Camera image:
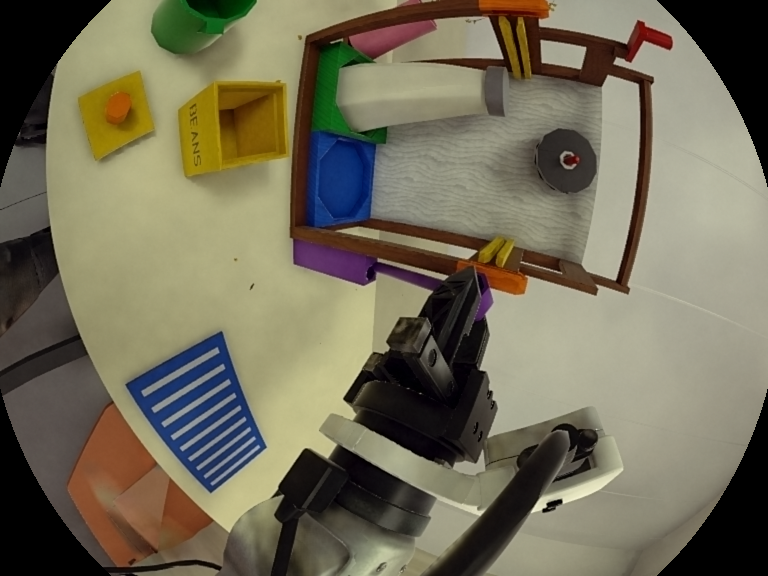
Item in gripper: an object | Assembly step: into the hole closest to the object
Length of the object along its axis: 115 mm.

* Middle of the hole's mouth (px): (371, 272)
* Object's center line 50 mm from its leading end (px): (412, 277)
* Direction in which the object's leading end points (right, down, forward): [-0.56, -0.23, 0.80]
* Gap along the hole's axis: 3.5 mm
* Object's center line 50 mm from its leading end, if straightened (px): (428, 280)
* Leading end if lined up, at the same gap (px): (374, 273)
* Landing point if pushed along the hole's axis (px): (372, 265)
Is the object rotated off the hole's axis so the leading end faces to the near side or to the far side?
Far side
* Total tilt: 27°
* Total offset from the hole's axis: 7.0 mm
